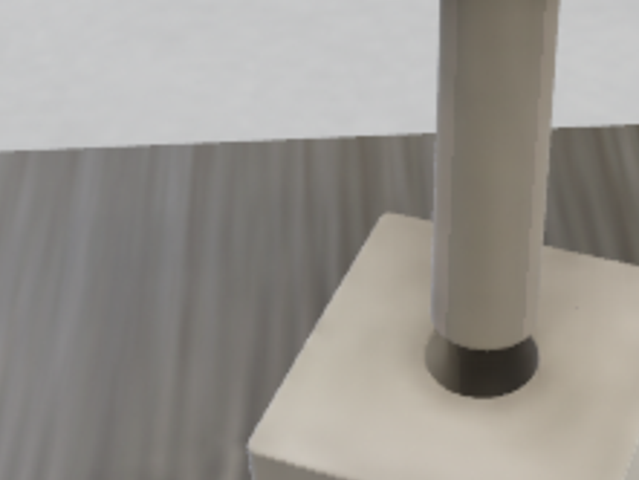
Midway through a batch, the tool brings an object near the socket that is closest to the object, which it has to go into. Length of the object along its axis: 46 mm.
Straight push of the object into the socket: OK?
Not yet. Tilt the object's rear end 4° left and 8° closer to the camera, pivoting on its bottom. Then slide it straight in.
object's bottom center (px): (483, 320)
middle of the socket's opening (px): (481, 354)
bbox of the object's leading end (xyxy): [430, 289, 537, 353]
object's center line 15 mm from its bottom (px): (491, 160)
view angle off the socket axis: 45°
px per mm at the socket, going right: 12.2
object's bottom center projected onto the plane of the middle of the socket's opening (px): (484, 357)
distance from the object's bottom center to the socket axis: 0.4 mm
